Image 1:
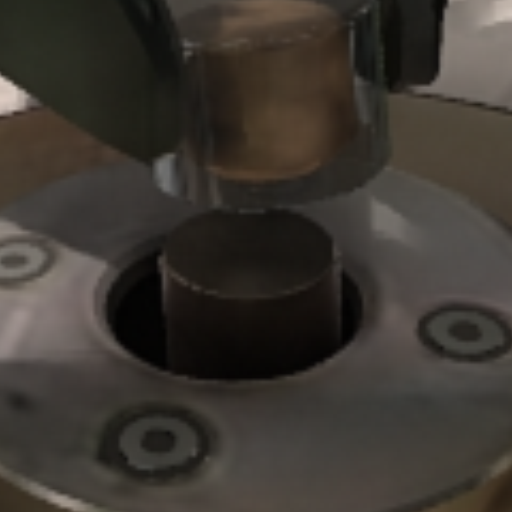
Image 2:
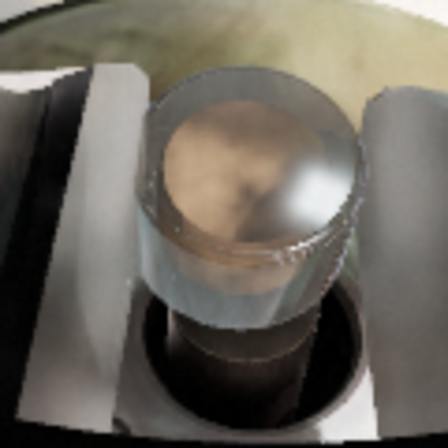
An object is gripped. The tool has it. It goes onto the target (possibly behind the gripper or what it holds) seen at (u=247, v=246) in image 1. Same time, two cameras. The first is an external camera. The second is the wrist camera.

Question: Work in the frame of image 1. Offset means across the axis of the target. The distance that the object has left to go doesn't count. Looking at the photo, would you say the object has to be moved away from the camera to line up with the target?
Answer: Yes
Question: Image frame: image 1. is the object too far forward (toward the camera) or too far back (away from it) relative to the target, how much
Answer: too far forward, 1 mm
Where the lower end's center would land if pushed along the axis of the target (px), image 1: (272, 251)
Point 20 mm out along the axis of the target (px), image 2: (257, 202)
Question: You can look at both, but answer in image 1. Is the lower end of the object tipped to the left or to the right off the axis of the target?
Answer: Right
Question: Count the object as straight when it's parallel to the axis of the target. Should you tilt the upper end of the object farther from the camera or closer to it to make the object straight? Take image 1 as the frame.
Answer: closer
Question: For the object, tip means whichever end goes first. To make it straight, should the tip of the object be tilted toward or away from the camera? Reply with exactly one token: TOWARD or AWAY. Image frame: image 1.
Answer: AWAY
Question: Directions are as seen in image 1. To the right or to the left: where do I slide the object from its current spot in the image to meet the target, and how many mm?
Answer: To the left, 3 mm
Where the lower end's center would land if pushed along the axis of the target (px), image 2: (232, 279)
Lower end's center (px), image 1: (267, 159)
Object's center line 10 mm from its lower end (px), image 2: (244, 189)
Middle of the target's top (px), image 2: (245, 295)
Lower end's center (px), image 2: (237, 233)
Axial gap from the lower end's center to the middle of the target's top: 10 mm
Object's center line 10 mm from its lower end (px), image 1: (256, 66)
